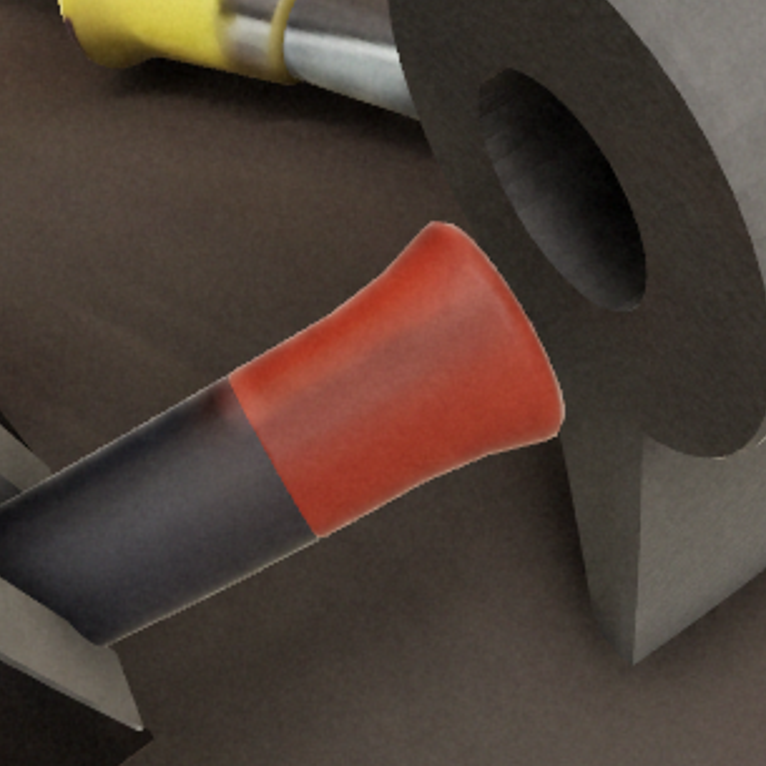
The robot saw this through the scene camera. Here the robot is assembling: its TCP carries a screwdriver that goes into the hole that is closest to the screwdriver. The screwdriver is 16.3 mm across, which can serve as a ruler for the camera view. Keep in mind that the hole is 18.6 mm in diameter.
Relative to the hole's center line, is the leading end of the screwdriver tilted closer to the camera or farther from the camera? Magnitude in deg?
5° closer
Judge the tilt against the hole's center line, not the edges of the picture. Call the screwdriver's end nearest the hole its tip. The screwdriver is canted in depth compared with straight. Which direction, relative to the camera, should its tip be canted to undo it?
Away from the camera
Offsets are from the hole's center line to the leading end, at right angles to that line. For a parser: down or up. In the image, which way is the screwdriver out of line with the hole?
down
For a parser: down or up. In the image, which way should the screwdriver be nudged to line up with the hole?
up
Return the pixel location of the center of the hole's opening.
(558, 192)
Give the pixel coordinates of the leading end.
(502, 323)
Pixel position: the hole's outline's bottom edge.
(629, 311)
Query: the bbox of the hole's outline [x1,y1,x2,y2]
[478, 68, 646, 311]
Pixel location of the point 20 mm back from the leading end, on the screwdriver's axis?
(239, 475)
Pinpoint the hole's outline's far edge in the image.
(521, 221)
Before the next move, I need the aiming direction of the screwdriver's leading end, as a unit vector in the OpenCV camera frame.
[0.87, -0.49, -0.04]
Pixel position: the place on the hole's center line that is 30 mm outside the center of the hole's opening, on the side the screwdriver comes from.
(169, 423)
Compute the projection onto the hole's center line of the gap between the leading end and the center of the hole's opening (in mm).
8
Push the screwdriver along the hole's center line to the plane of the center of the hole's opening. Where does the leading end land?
(595, 264)
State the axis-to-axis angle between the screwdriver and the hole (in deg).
5
